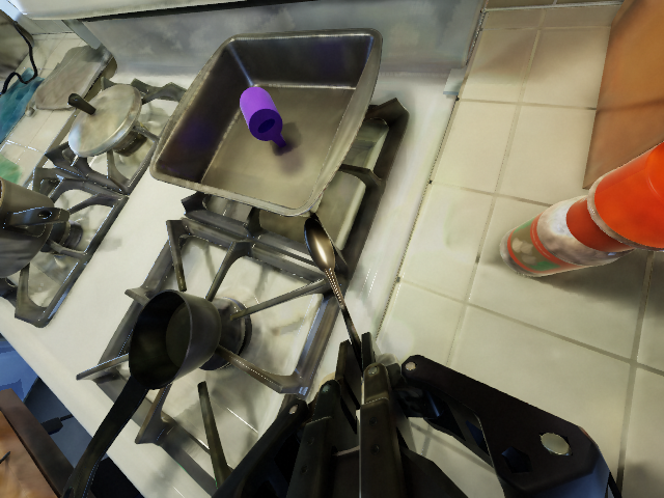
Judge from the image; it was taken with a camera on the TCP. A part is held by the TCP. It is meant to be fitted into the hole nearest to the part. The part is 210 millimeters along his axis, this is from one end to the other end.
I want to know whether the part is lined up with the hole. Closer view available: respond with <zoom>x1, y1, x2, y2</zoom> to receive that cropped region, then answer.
<zoom>150, 50, 430, 330</zoom>
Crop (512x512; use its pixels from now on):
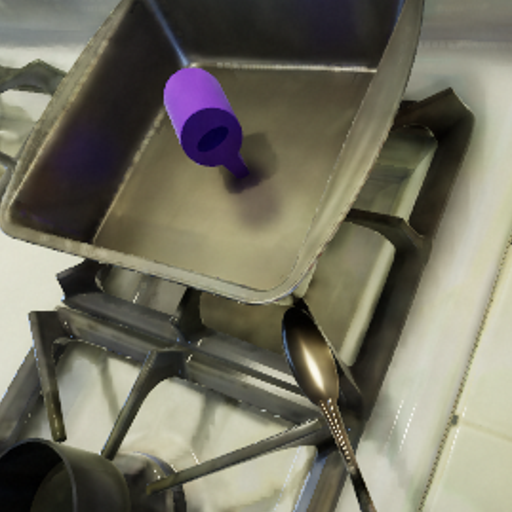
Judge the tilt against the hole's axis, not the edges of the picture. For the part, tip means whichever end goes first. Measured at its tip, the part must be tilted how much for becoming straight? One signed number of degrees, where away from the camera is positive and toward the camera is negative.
-4°
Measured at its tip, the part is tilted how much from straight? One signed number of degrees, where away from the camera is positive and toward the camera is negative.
+4°
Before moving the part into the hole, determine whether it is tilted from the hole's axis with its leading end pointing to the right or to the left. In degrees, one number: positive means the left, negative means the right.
-2
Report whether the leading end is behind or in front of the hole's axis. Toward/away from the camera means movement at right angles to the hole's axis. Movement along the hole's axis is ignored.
Behind
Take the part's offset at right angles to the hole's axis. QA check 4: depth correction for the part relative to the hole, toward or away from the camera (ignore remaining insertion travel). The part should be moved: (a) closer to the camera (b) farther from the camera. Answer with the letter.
a
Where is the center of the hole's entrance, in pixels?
(212, 139)
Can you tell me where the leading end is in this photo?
(289, 308)
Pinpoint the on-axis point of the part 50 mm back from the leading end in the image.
(323, 391)
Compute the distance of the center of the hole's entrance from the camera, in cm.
27.4 cm
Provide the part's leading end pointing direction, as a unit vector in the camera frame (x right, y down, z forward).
[-0.36, -0.84, 0.40]
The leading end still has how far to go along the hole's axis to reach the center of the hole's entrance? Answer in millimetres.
121 mm
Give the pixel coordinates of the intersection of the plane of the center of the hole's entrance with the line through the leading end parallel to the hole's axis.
(219, 154)
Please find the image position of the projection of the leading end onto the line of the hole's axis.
(285, 297)
